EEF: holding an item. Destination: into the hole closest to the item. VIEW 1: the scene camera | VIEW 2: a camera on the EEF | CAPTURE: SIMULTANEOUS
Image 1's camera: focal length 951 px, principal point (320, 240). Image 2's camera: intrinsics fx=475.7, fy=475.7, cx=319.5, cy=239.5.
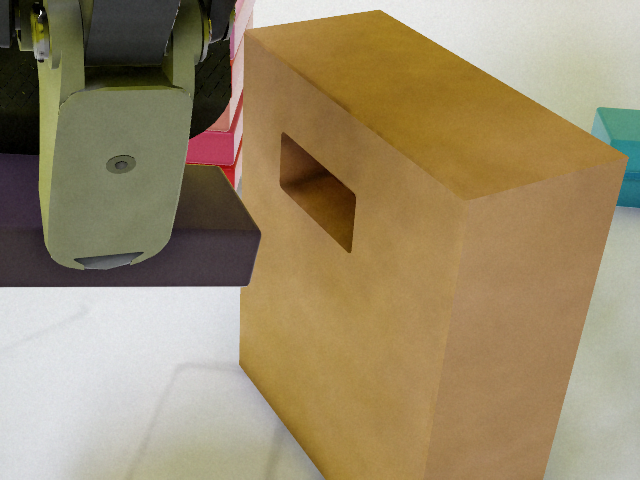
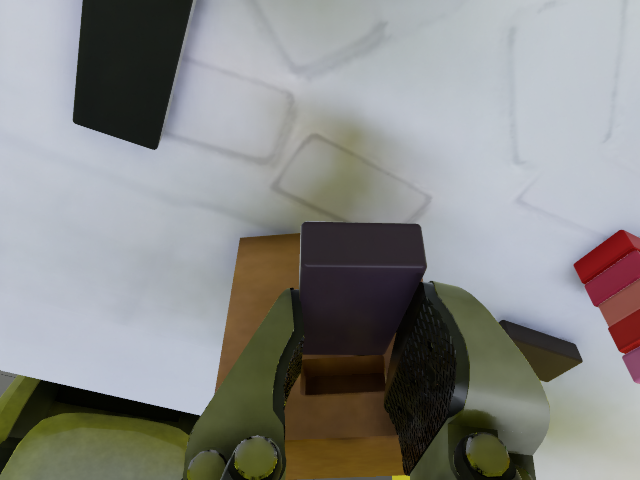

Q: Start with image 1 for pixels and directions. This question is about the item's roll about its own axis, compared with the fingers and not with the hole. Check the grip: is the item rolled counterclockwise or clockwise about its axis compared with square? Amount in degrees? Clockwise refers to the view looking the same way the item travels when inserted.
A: Counterclockwise, 2 degrees
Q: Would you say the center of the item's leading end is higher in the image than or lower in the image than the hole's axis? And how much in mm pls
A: Lower, 3 mm
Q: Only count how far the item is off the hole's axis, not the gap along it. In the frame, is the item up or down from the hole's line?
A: It's down from the line in the frame.
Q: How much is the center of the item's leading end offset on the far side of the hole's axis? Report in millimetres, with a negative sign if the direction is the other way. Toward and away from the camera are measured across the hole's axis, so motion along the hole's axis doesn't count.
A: 3
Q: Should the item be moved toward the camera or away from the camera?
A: toward the camera
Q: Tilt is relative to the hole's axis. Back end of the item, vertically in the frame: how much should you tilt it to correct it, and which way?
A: 15°, down
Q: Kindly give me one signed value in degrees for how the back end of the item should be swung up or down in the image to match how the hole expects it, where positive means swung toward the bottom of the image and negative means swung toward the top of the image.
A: +15°
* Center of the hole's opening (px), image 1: (315, 190)
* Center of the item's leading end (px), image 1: (235, 223)
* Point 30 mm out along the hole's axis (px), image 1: (182, 222)
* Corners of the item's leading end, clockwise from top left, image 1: (221, 163), (265, 232), (251, 289), (210, 216)
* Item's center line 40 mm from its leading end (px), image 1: (33, 218)
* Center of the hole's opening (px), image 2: (342, 374)
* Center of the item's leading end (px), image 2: (340, 337)
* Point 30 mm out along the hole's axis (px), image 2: (335, 327)
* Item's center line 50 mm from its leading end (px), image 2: (358, 263)
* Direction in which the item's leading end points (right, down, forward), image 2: [-0.05, 0.54, 0.84]
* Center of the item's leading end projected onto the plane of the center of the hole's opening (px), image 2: (344, 364)
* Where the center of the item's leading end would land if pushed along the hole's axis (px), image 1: (312, 204)
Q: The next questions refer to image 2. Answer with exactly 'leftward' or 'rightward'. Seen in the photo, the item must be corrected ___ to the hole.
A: leftward
